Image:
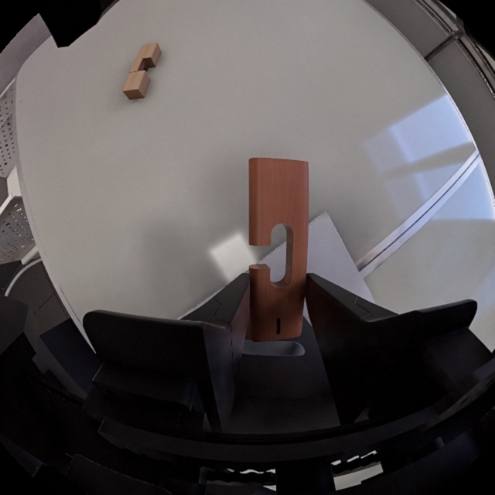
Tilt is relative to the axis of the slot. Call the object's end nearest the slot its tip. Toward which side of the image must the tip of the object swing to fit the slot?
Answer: Left

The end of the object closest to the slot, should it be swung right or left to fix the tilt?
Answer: It should be swung left.

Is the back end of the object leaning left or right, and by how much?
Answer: Left, 5°

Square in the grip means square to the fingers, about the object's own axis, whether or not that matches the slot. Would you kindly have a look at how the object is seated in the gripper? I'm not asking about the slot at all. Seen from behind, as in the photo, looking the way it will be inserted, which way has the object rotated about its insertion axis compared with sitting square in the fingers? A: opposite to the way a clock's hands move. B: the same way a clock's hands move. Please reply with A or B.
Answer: A

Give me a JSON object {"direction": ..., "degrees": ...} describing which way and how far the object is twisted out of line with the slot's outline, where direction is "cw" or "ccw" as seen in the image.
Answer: {"direction": "ccw", "degrees": 6}

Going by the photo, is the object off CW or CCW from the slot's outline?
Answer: It's off 6° CCW.

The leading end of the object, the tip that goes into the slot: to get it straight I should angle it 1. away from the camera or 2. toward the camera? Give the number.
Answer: 2

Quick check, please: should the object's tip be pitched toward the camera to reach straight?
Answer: Yes
